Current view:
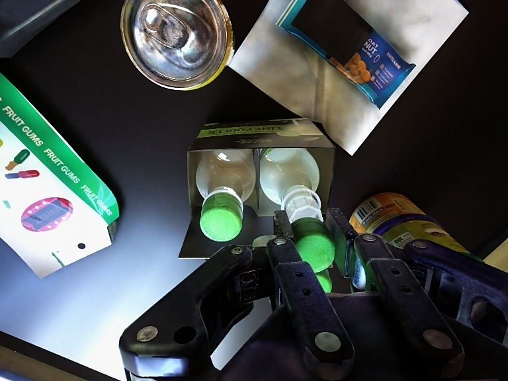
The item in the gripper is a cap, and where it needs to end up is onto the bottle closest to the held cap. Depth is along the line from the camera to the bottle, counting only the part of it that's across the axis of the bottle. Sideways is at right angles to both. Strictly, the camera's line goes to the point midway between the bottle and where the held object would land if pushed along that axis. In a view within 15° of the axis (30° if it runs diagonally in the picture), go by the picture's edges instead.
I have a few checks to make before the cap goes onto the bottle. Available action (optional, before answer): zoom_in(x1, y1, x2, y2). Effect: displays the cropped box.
zoom_in(250, 190, 350, 290)
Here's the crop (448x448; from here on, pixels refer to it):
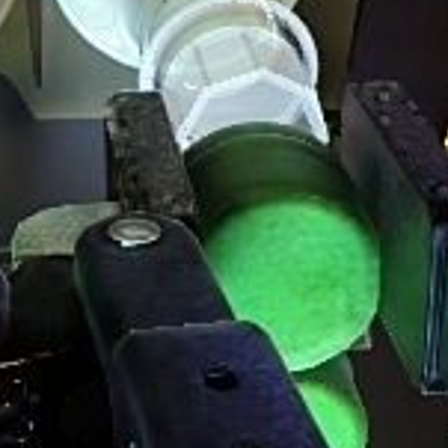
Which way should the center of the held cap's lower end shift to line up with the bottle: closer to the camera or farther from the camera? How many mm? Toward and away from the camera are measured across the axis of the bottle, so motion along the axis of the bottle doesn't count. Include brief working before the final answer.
Leading end at (253, 214), bottle at (252, 136)
Gap along the axis ≈ 13.0 mm
Pushed straight on, it lands at (234, 160)
Its miss has a component of 16.3 px farther from the camera
Scale that way ≈ 6.26 px/mm
Offset = 16.3 / 6.26 = 2.6 mm
Answer: 2.6 mm closer
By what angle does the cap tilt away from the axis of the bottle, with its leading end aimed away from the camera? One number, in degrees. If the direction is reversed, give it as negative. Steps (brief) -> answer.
If it were straight, the cap would be seen about 36° from end-on
It's seen about 29° from end-on
Its tail end leans 36 - 29 = 7° closer to the camera, so its leading end points farther from the camera
Answer: 7
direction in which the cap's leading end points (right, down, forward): [-0.01, -0.31, 0.95]
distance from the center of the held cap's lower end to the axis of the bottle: 4.3 mm
